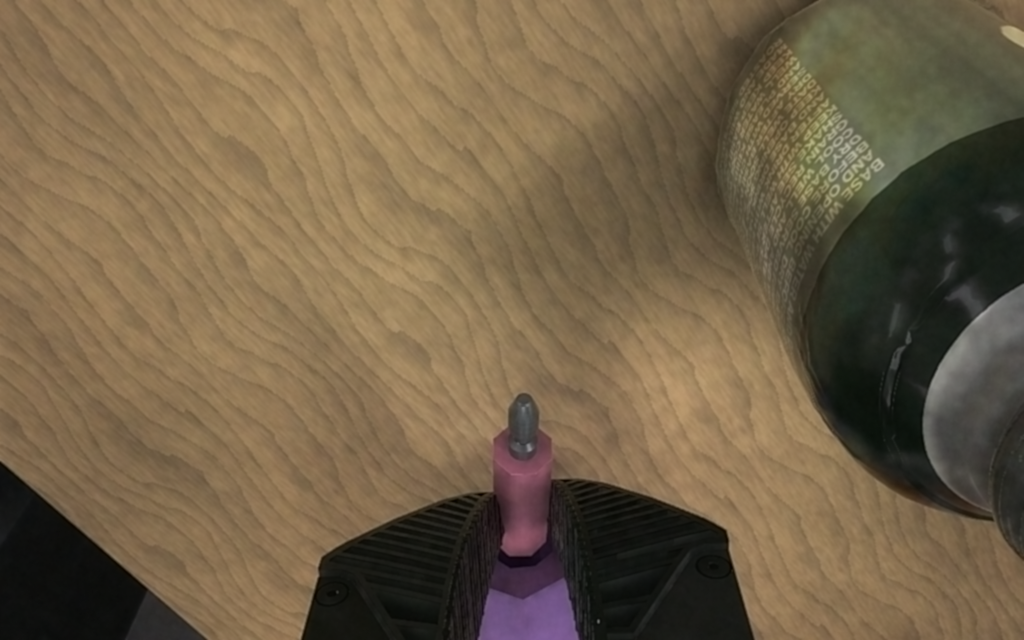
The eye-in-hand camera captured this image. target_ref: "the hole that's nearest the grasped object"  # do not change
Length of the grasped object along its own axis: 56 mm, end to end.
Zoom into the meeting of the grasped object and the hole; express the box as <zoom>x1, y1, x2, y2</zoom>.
<zoom>390, 340, 690, 640</zoom>
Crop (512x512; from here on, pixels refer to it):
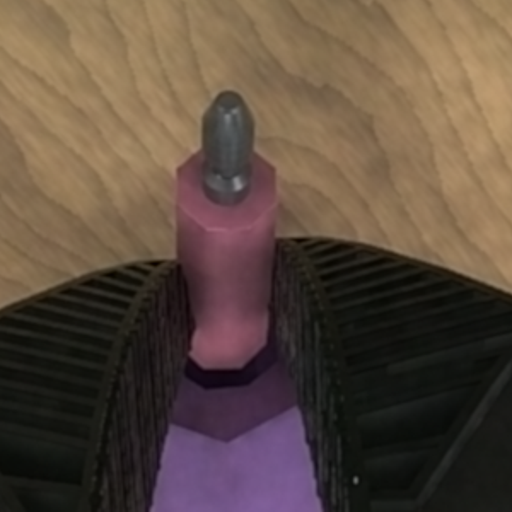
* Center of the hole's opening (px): (226, 350)
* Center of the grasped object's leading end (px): (221, 327)
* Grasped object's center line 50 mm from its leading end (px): (228, 130)
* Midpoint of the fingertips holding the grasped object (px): (221, 257)
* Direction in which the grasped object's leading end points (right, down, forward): [-0.01, 0.62, 0.78]
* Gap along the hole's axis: 4.0 mm
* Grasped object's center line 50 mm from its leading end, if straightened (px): (165, 23)
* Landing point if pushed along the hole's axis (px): (225, 349)
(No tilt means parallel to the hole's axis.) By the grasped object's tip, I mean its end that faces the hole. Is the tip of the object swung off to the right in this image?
No.
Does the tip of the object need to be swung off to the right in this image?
Yes.
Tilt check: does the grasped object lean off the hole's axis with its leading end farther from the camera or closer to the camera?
Farther
